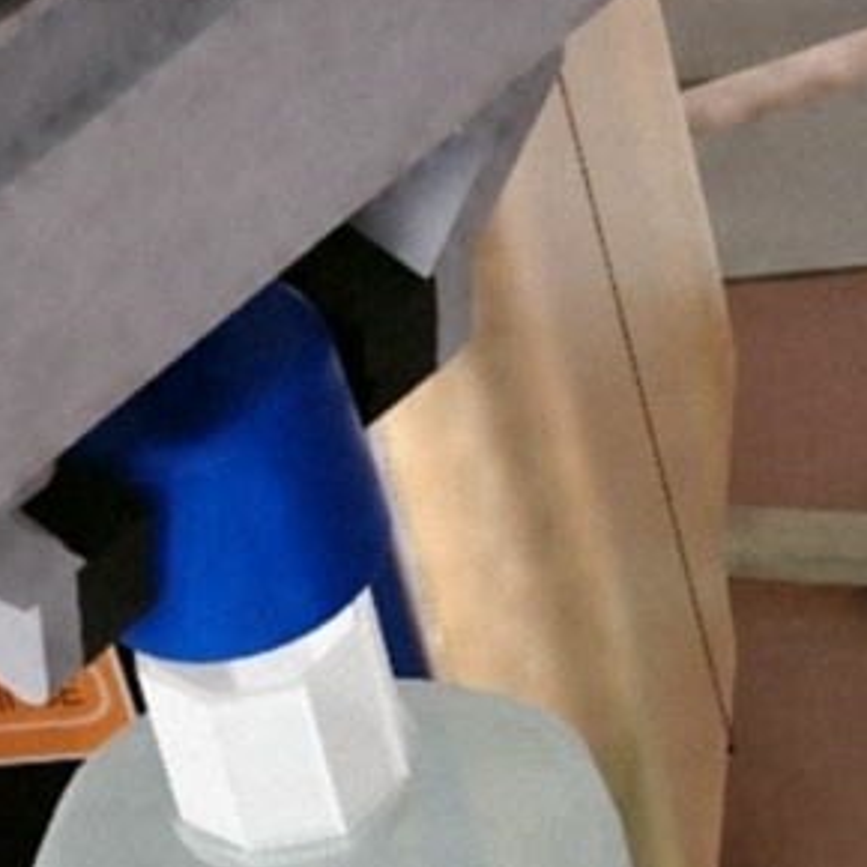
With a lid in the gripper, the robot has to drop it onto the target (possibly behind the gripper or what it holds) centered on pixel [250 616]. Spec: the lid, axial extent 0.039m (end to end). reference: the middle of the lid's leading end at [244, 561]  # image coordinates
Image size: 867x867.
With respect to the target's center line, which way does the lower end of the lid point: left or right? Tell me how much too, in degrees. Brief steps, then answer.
Lower end at [244, 561]
20 mm back along its center line: [184, 399]
If it were straight, that would be at [198, 401]
The difference has a component of 13.9 px left
At about 10.97 px/mm, that's 13.9 / 10.97 = 1.3 mm
Its top leans asin(1.3 / 20) = 4° that way, so its lower end points right
Answer: 4 deg right
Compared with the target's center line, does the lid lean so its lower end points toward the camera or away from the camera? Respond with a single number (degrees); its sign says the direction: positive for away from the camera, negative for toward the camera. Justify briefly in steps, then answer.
If it were straight, the lid would be seen about 49° from end-on
It's seen about 52° from end-on
Its top leans 52 - 49 = 3° away from the camera, so its lower end points toward the camera
Answer: -3
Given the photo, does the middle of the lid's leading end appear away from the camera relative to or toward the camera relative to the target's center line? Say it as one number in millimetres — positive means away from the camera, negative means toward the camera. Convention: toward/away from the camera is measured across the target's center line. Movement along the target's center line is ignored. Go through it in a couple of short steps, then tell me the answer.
Lower end at [244, 561], target at [250, 616]
Gap along the axis ≈ 3.3 mm
Pushed straight on, it lands at [251, 586]
Its miss has a component of 28.1 px away from the camera
Scale that way ≈ 7.04 px/mm
Offset = 28.1 / 7.04 = 4.0 mm
Answer: 4.0
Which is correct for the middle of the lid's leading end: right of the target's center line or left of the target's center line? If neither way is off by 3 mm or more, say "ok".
ok
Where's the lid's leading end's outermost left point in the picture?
[96, 610]
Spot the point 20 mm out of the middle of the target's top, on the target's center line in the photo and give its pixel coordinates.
[205, 457]
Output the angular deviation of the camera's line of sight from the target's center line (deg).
49
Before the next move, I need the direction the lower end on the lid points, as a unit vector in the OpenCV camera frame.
[0.26, 0.75, 0.61]
